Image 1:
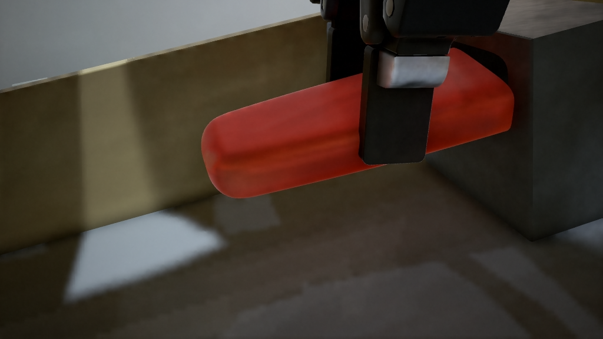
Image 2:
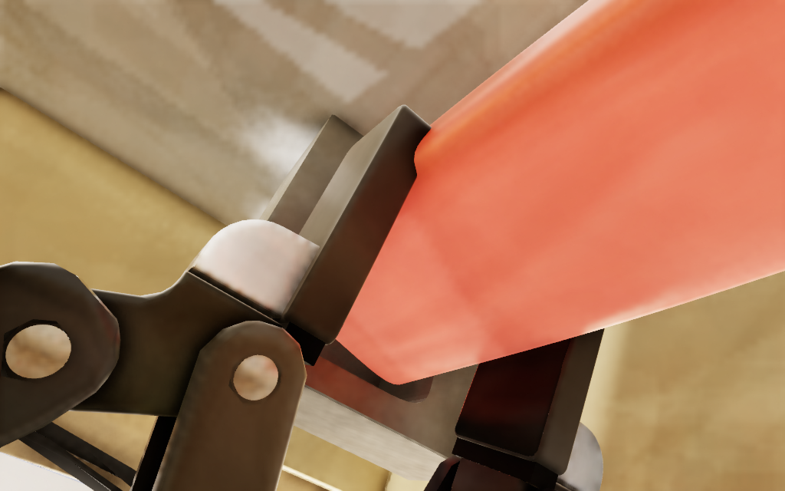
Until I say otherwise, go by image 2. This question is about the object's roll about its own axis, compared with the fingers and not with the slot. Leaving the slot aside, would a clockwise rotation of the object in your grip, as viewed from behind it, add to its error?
Yes
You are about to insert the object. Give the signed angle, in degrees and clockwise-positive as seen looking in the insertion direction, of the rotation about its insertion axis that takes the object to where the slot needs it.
-12°
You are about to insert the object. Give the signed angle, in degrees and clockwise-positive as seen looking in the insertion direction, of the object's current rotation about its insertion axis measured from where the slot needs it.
+12°
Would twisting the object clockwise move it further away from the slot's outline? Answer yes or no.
Yes
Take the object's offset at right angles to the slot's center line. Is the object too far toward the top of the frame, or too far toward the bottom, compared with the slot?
Too far toward the top
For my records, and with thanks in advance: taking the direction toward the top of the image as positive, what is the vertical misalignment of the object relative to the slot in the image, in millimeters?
+6.6 mm
